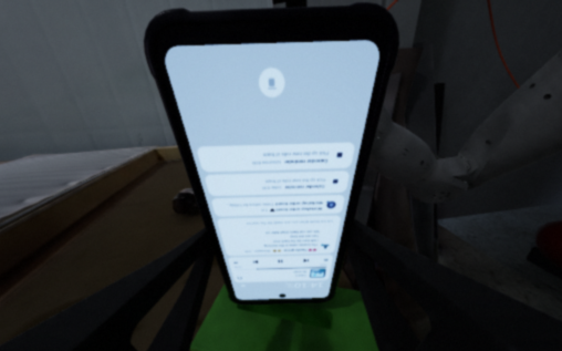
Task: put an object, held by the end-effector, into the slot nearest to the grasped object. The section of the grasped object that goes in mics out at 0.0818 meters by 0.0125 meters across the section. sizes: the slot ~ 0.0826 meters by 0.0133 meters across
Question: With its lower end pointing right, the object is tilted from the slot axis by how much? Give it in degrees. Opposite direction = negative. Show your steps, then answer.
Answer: Lower end at (282, 297)
50 mm back along its center line: (280, 258)
If it were straight, that would be at (279, 250)
The difference has a component of 0.9 px right
At about 1.46 px/mm, that's 0.9 / 1.46 = 0.6 mm
Its back end leans asin(0.6 / 50) = 1° that way, so its lower end points left
Final answer: -1
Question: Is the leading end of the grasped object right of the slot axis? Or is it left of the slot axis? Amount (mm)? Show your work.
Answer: Lower end at (282, 297), slot at (283, 309)
Gap along the axis ≈ 18.8 mm
Pushed straight in, it lands at (283, 312)
Its miss has a component of 0.3 px right
Scale that way ≈ 1.17 px/mm
Offset = 0.3 / 1.17 = 0.3 mm
Final answer: 0.3 mm right
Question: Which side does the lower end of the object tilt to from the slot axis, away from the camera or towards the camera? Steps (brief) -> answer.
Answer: If it were straight, the object would be seen about 33° from end-on
It's seen about 25° from end-on
Its back end leans 33 - 25 = 8° towards the camera, so its lower end points away from the camera
Final answer: away
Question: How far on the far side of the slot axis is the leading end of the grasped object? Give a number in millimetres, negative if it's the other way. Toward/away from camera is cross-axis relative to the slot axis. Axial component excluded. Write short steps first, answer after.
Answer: Lower end at (282, 297), slot at (283, 309)
Gap along the axis ≈ 18.8 mm
Pushed straight in, it lands at (283, 312)
Its miss has a component of 2.1 px towards the camera
Scale that way ≈ 1.27 px/mm
Offset = 2.1 / 1.27 = 1.7 mm
Final answer: -1.7
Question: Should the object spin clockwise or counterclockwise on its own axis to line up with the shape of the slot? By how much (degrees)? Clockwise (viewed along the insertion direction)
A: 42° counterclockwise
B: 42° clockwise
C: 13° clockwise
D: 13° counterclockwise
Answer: C
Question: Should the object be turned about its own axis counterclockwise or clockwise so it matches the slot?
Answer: clockwise
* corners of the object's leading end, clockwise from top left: (242, 291), (322, 288), (325, 304), (239, 306)
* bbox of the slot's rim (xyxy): [235, 293, 333, 330]
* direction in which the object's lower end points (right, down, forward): [0.03, 0.86, 0.51]
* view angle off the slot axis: 31°
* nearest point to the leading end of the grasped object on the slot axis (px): (282, 295)
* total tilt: 8°
